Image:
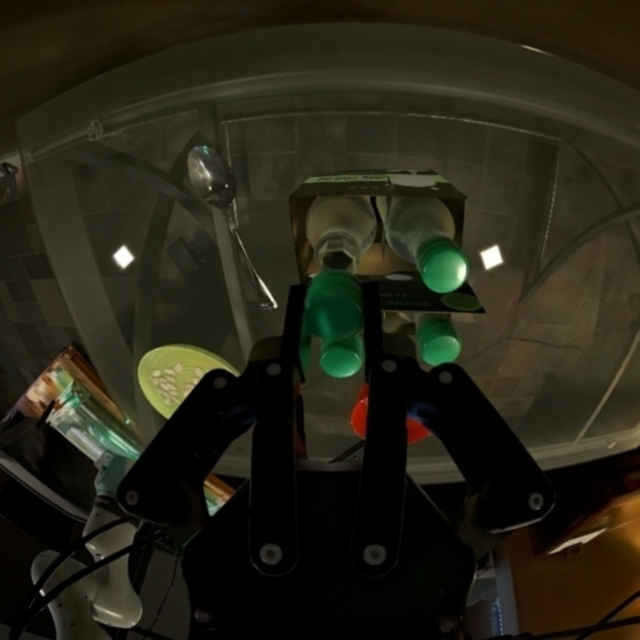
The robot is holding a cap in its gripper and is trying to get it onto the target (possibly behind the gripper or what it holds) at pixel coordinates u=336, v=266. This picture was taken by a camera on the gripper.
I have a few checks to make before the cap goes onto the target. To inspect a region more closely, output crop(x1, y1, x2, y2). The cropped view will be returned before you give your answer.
crop(280, 200, 400, 320)
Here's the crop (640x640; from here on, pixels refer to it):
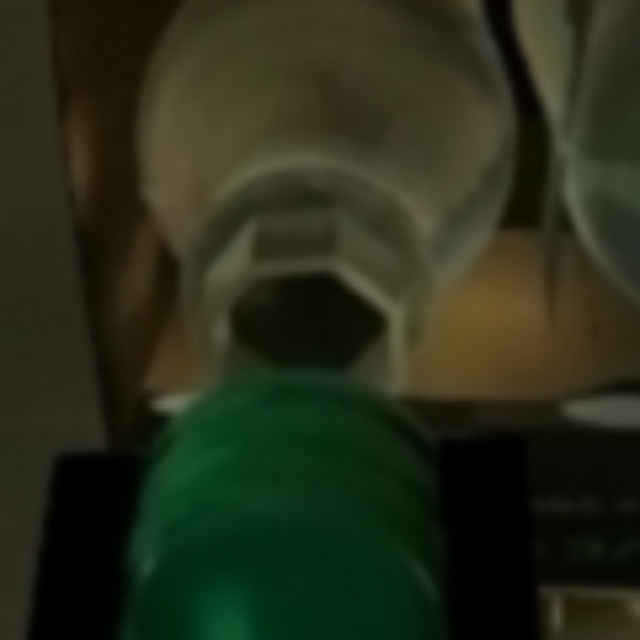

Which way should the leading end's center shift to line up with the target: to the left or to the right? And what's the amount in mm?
1 mm left

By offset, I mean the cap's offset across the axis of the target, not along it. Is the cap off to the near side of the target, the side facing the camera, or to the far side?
far

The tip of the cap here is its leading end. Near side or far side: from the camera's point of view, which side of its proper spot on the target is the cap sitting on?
Far side

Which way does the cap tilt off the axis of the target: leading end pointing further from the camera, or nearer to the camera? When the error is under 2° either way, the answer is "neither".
Nearer

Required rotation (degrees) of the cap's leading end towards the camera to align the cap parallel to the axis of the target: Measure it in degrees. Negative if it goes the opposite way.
-4

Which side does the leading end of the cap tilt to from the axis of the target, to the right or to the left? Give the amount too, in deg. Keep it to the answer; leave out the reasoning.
1° left

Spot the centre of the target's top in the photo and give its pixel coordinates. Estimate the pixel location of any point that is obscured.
[303, 354]

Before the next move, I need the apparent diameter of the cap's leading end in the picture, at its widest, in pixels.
314

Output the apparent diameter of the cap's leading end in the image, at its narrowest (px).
262

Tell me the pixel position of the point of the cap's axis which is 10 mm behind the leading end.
[294, 574]

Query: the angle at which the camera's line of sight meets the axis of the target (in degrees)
24

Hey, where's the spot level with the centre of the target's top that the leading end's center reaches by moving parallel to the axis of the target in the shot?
[308, 371]

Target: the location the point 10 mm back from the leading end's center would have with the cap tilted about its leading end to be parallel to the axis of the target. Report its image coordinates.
[293, 567]
